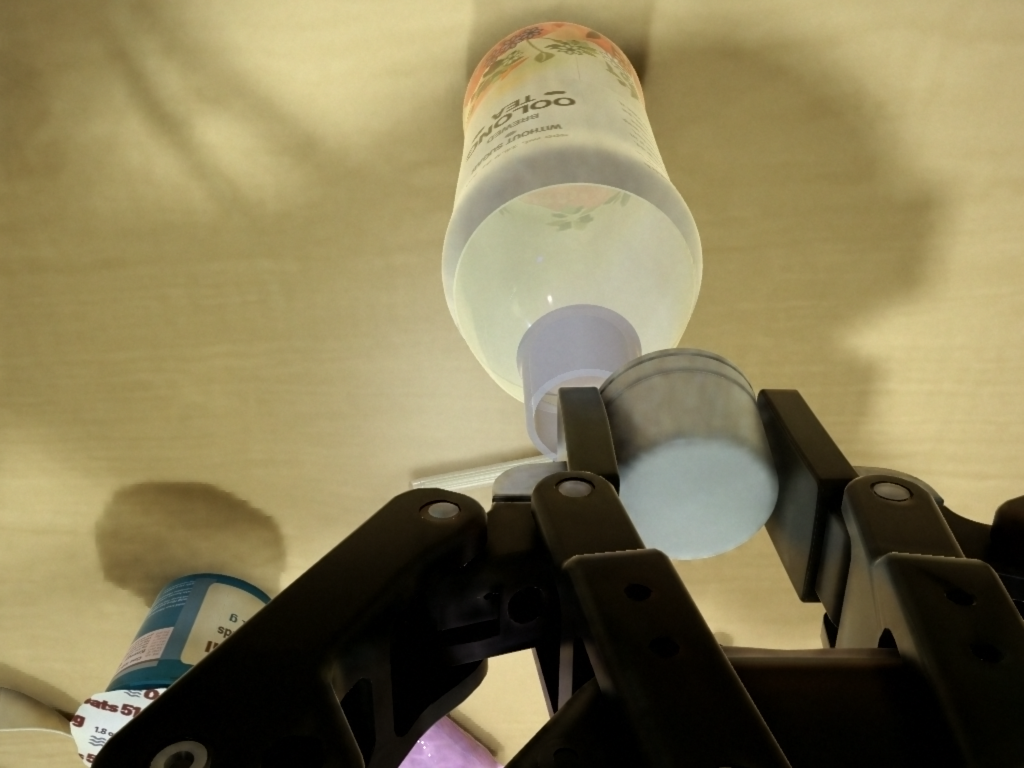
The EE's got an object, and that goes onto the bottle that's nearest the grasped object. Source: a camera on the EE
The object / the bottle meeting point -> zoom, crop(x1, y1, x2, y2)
crop(420, 180, 920, 680)
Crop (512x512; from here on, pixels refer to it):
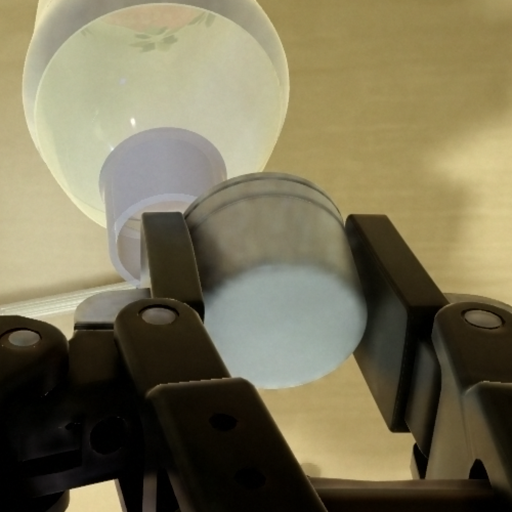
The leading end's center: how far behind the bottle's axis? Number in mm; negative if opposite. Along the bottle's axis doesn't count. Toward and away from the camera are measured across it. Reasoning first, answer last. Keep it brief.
Leading end at x=256, y=240, bottle at x=171, y=246
Gap along the axis ≈ 6.5 mm
Pushed straight on, it lands at x=252, y=219
Its miss has a component of 12.9 px toward the viewer
Scale that way ≈ 4.14 px/mm
Offset = 12.9 / 4.14 = 3.1 mm
=> -3.1
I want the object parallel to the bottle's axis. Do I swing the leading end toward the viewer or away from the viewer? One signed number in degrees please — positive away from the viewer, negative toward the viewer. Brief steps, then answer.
If it were straight, the object would be seen about 38° from end-on
It's seen about 38° from end-on
Its rear end leans 38 - 38 = 0°
=> 0
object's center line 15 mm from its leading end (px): x=268, y=292
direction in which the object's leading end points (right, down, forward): [0.01, -0.58, 0.82]
